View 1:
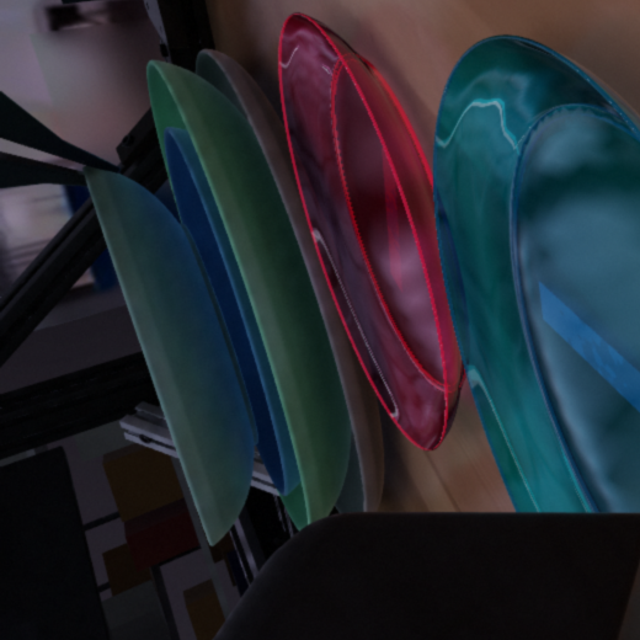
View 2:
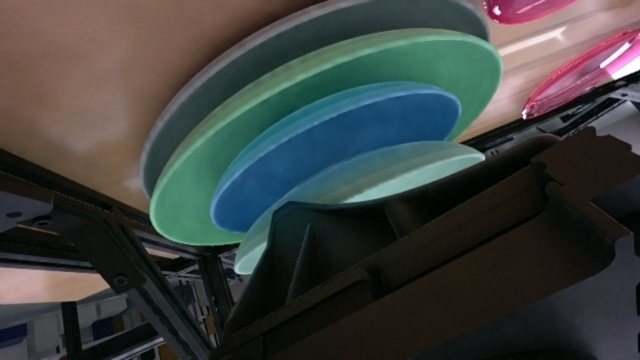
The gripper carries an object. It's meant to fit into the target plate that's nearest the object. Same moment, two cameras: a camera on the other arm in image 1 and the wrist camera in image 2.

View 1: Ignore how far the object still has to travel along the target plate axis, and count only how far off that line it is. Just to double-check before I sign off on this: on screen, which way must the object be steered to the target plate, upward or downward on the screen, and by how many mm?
Upward, 10 mm
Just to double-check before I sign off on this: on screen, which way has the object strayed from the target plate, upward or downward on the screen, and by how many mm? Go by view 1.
Downward, 10 mm
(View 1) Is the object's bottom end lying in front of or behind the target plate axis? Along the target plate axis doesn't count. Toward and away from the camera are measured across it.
Behind
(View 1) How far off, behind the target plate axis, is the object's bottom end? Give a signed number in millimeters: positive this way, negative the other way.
6
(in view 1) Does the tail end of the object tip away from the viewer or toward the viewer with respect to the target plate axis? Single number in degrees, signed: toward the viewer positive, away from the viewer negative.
-1
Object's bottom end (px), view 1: (223, 333)
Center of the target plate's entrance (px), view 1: (223, 312)
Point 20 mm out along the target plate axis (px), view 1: (179, 326)
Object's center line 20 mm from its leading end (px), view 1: (179, 347)
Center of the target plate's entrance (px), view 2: (339, 179)
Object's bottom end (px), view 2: (342, 185)
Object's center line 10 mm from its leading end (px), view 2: (347, 196)
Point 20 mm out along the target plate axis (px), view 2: (350, 201)
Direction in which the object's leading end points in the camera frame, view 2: [-0.39, -0.87, 0.31]
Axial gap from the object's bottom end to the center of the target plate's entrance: 3 mm
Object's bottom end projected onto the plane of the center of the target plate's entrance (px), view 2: (341, 183)
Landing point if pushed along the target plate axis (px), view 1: (228, 331)
